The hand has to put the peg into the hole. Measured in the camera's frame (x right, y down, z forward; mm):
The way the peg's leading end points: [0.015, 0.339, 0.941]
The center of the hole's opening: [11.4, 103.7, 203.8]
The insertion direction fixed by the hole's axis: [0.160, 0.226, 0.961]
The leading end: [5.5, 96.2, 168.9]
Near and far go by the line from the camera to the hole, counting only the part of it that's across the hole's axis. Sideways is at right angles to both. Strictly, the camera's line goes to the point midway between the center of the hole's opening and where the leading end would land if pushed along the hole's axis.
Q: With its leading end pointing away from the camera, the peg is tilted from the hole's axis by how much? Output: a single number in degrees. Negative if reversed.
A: +9

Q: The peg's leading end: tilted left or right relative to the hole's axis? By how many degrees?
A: Left, 5°

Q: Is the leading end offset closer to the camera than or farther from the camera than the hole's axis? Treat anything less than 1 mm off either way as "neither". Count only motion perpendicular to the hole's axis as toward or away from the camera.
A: neither
